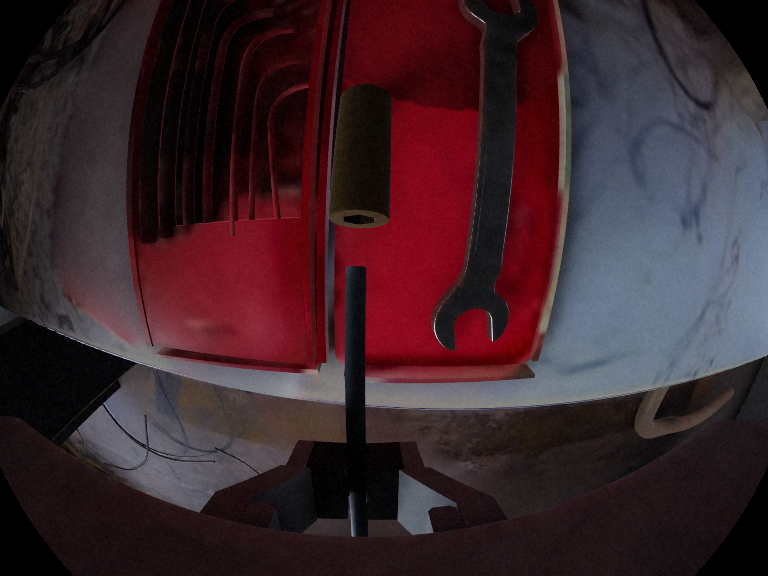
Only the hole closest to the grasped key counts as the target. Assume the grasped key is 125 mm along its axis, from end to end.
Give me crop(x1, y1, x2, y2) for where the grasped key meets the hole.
crop(220, 140, 440, 360)
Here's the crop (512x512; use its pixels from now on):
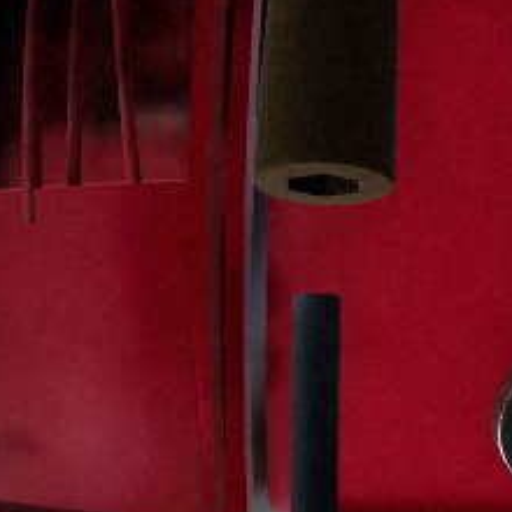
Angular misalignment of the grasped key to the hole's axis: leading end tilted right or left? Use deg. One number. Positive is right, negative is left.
-1.4
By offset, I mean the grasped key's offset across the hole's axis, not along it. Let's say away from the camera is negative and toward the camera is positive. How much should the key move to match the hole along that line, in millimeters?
-1.8 mm
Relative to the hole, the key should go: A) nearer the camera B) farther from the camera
B
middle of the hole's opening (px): [323, 185]
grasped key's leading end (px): [316, 296]
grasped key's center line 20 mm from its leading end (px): [316, 470]
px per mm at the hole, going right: 8.2
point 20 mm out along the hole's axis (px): [316, 350]
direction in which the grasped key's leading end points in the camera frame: [0.00, -1.00, 0.06]
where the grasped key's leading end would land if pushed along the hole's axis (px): [321, 181]
